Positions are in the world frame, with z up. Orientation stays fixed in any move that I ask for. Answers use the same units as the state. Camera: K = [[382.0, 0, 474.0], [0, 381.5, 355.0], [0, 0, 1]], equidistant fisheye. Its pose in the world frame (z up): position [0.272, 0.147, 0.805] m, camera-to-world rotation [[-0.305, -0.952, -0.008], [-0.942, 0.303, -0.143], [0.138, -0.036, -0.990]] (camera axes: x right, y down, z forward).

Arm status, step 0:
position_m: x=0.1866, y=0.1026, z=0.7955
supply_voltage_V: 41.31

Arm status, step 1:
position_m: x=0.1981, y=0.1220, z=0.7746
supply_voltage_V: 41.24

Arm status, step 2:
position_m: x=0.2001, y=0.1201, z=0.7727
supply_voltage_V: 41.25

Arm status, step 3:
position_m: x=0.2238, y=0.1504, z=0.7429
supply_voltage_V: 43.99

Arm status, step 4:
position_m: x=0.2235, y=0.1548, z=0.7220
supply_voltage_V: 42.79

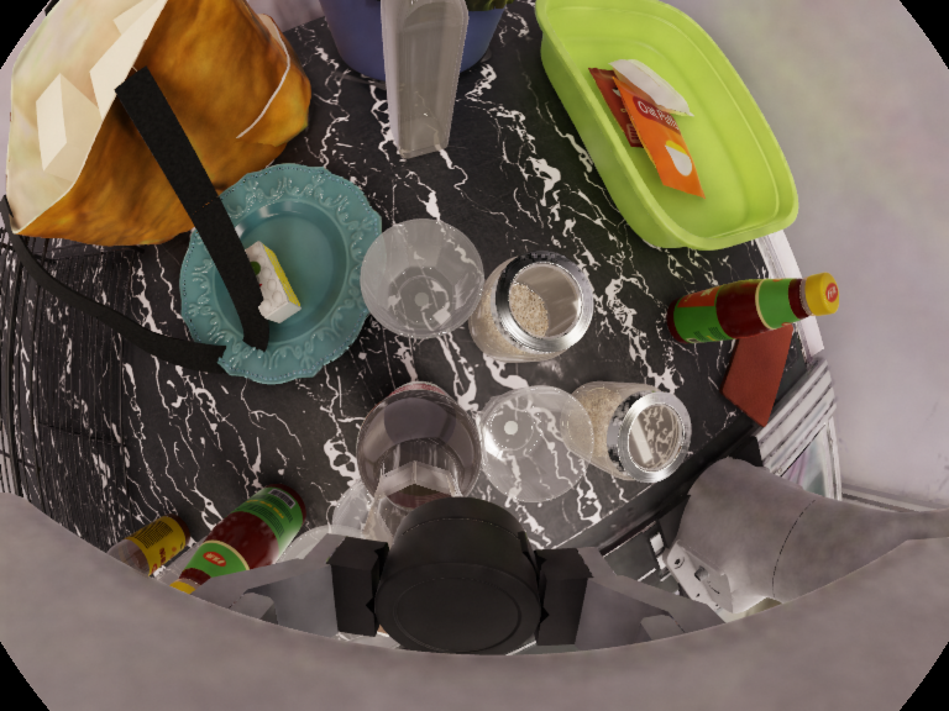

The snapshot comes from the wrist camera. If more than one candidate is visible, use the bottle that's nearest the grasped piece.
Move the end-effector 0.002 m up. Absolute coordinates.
x=0.2235, y=0.1548, z=0.7240
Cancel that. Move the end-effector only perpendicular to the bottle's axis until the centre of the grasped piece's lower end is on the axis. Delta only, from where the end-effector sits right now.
x=0.0057, y=0.0090, z=0.0000
